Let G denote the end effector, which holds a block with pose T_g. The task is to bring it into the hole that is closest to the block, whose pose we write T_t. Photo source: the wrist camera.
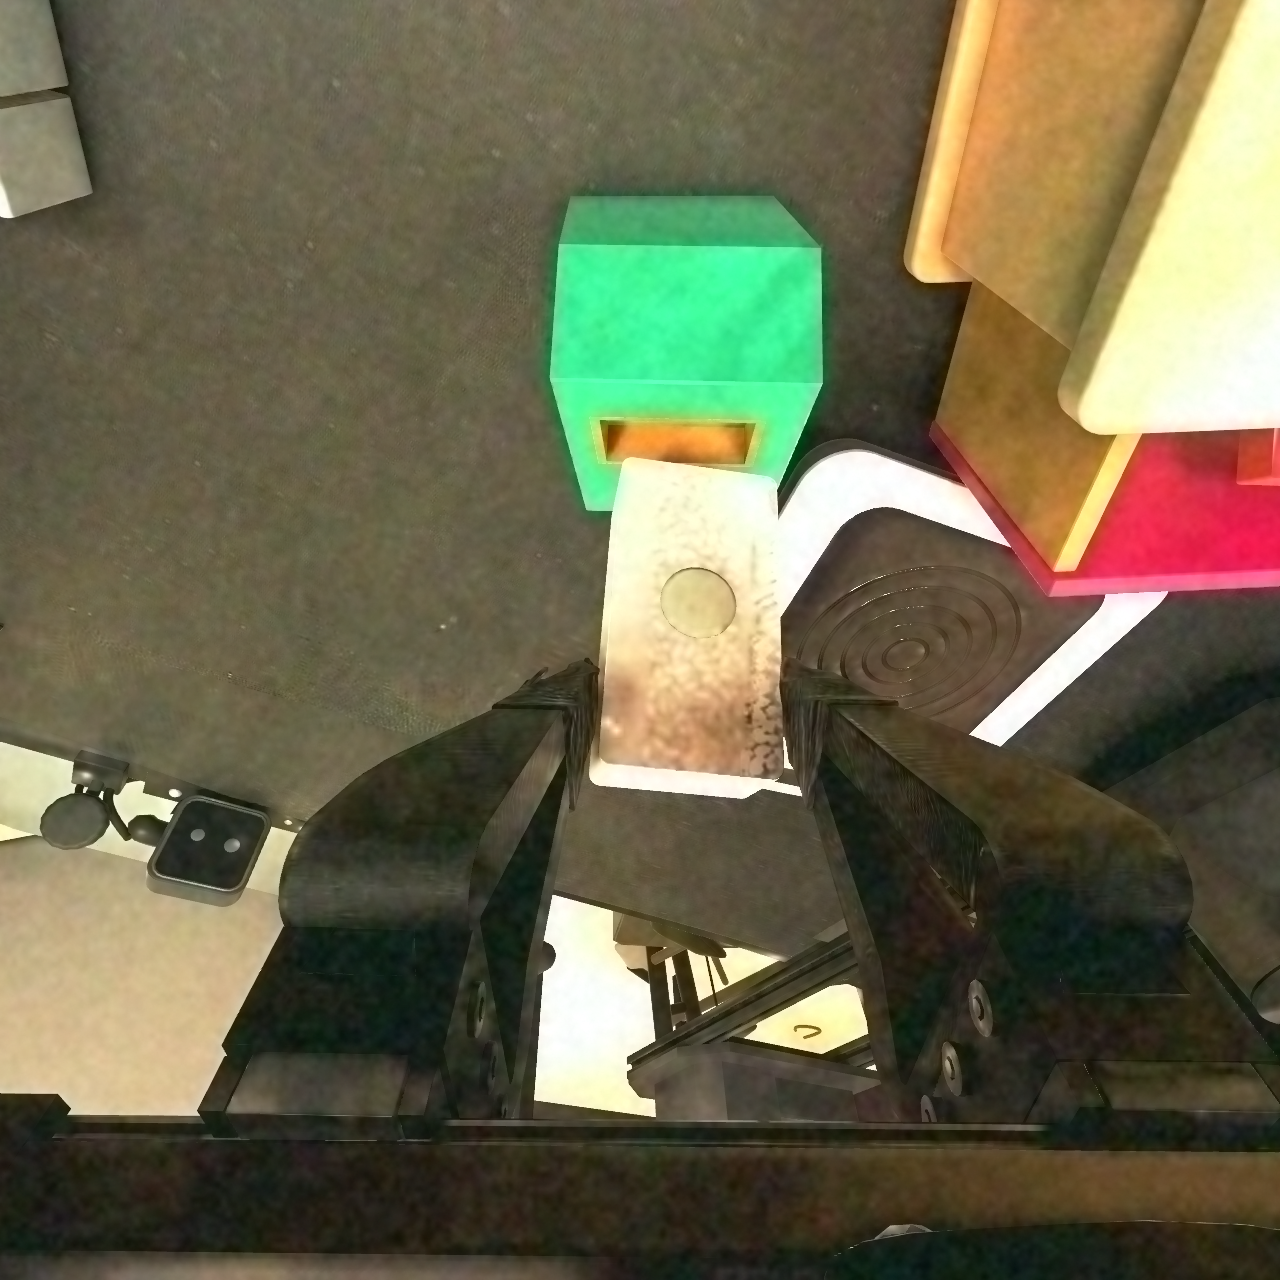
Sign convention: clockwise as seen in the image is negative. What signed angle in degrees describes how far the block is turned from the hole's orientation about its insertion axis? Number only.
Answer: -10

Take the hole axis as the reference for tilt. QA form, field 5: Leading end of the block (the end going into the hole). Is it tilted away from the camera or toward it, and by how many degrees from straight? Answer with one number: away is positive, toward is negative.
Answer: 12°

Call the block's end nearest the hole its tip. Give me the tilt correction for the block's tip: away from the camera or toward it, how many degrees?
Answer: Toward the camera, 12°

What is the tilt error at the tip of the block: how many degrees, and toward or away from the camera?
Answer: 12° away from the camera

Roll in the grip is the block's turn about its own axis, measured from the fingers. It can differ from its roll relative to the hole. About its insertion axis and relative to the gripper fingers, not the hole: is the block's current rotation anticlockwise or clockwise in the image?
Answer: clockwise

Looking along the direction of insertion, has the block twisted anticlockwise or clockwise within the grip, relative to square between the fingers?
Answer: clockwise

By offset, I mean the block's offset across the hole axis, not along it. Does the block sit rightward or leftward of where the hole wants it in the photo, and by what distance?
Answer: Rightward, 4.0 mm

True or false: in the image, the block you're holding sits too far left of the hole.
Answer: False

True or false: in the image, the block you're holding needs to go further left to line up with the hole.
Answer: True

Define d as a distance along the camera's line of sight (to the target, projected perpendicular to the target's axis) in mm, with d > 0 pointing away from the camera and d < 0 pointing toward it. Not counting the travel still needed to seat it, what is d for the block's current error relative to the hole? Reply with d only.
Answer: -3.0
